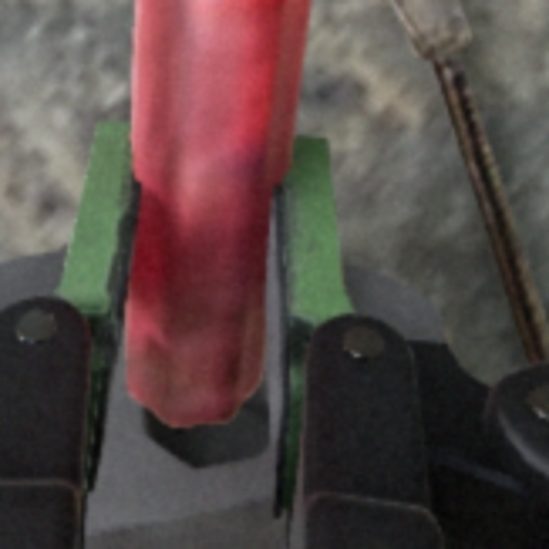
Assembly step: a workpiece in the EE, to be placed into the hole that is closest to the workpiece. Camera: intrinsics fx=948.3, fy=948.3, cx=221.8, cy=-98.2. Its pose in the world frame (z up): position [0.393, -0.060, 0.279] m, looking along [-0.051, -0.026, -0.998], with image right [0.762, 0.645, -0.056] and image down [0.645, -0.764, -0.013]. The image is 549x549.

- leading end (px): (192, 371)
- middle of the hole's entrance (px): (215, 389)
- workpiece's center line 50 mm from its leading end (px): (207, 138)
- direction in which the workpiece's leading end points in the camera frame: [-0.06, 0.90, 0.44]
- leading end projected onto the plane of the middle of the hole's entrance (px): (203, 442)
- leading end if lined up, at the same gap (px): (206, 318)
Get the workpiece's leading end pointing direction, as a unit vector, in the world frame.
[0.51, -0.73, -0.45]
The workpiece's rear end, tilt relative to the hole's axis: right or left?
right
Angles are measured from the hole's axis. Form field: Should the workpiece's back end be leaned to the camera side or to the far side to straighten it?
The back end should be leaned 2° to the camera side.
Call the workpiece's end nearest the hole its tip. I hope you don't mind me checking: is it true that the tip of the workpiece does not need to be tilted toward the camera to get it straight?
Yes
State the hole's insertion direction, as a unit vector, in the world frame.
[0.60, -0.63, -0.50]
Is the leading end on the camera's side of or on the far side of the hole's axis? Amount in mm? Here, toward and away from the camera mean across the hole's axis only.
camera's side, 10 mm
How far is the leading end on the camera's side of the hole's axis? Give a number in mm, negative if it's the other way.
10
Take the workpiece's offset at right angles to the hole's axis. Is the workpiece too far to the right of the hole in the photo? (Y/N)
N
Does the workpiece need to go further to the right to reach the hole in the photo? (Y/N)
Y
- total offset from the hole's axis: 10 mm
